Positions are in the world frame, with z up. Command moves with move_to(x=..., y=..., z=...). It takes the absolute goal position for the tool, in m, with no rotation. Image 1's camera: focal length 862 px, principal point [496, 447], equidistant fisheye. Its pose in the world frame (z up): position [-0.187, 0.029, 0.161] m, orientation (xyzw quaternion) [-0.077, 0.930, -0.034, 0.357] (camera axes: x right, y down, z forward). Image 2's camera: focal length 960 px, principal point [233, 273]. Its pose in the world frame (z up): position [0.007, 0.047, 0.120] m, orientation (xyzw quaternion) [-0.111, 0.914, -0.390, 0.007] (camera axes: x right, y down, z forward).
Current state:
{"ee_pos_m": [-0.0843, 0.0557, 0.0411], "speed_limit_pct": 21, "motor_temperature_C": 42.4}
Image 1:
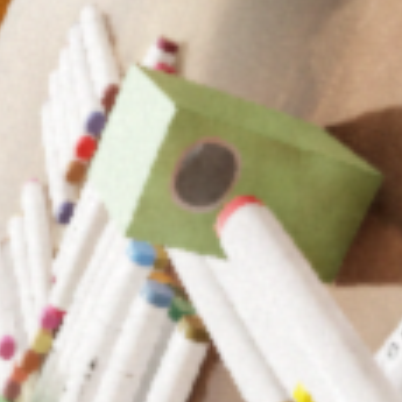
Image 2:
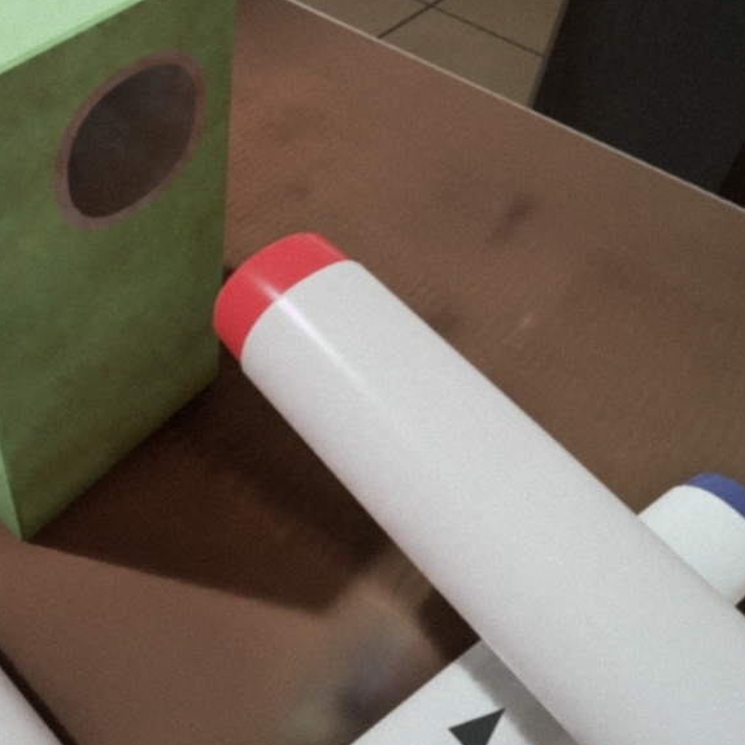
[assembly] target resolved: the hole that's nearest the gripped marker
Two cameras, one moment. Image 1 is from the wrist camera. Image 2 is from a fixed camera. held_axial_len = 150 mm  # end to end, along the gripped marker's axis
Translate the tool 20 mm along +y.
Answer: move_to(x=-0.0843, y=0.0757, z=0.0411)

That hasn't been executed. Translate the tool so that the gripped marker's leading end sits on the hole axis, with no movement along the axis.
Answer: move_to(x=-0.0856, y=0.0533, z=0.0452)

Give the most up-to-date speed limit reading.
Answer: 21%
